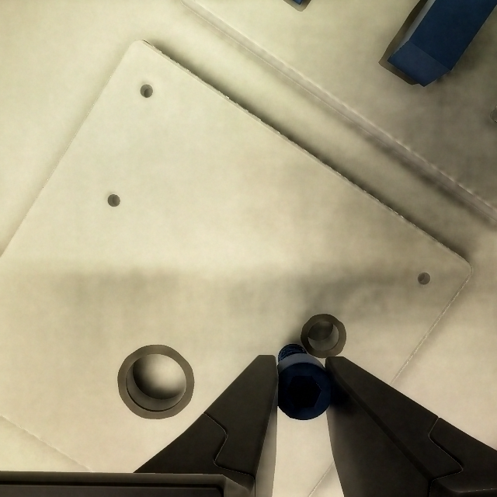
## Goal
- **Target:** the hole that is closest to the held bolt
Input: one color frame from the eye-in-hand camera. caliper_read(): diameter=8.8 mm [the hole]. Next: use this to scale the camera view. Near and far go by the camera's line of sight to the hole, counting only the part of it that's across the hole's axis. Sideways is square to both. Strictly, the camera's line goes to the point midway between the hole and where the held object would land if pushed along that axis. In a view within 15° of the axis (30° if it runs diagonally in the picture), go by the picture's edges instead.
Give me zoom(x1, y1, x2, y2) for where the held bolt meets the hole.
zoom(210, 300, 360, 450)
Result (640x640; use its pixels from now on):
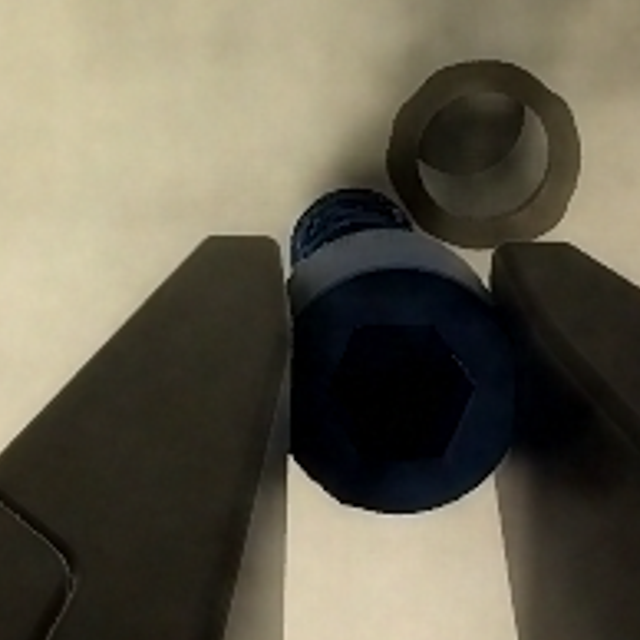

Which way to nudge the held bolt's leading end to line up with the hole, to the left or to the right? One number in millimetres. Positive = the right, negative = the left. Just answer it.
+10.2

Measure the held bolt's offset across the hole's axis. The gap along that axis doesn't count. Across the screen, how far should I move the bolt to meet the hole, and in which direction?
10.2 mm to the right

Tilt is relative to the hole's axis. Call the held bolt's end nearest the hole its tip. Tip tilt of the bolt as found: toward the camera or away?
As found, the tip is tilted 5° away from the camera.

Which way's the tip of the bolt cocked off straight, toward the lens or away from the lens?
Away

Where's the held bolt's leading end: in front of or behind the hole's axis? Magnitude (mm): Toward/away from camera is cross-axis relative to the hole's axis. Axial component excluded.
Behind, 1.8 mm

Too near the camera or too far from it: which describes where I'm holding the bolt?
Too far from it.

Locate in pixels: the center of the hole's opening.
(484, 157)

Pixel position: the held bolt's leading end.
(352, 248)

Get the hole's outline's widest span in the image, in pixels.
134 px

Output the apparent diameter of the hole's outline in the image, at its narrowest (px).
129 px

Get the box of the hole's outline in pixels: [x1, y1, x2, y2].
[417, 92, 550, 221]

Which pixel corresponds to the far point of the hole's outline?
(507, 218)

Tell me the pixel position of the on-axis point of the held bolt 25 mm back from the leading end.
(392, 371)

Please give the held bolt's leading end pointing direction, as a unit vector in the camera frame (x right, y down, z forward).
[0.01, -0.02, 1.00]

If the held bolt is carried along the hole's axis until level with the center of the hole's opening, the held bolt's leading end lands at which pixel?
(348, 236)
